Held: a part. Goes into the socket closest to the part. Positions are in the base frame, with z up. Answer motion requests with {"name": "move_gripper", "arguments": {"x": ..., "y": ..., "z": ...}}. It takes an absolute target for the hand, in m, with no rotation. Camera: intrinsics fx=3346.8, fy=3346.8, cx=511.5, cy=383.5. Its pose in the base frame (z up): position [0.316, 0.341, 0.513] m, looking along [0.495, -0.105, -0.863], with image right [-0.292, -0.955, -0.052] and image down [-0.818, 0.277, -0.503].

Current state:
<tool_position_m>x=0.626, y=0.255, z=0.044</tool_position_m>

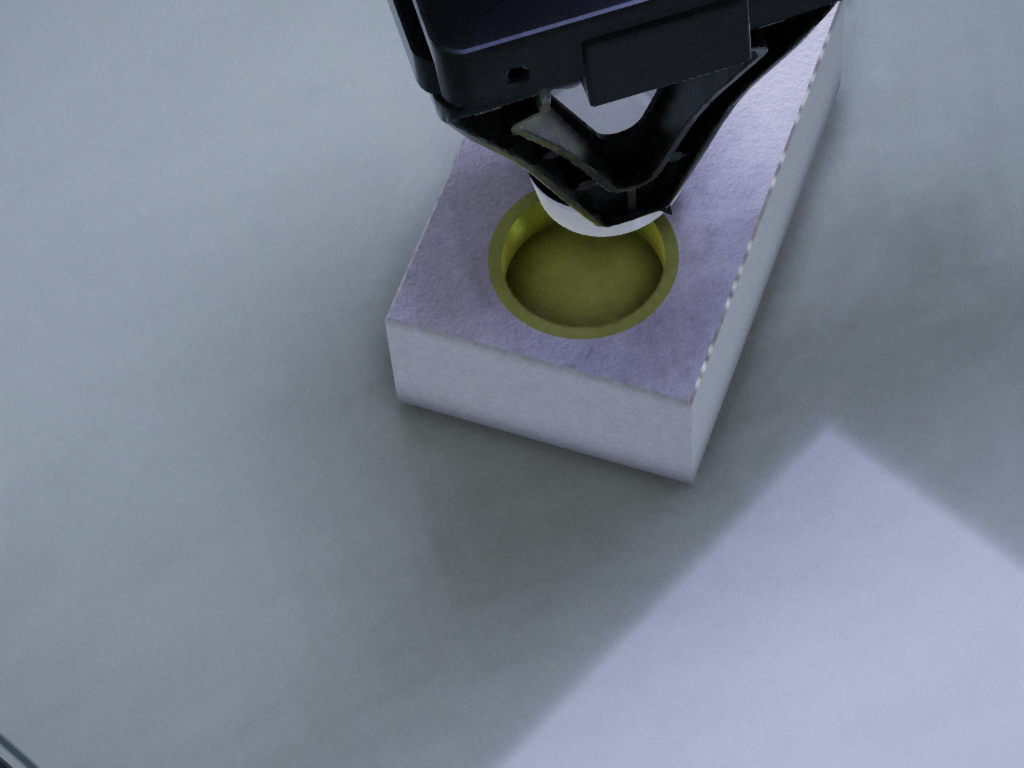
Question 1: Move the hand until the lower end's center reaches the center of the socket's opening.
{"name": "move_gripper", "arguments": {"x": 0.614, "y": 0.264, "z": 0.039}}
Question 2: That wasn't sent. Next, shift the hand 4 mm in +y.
{"name": "move_gripper", "arguments": {"x": 0.626, "y": 0.259, "z": 0.044}}
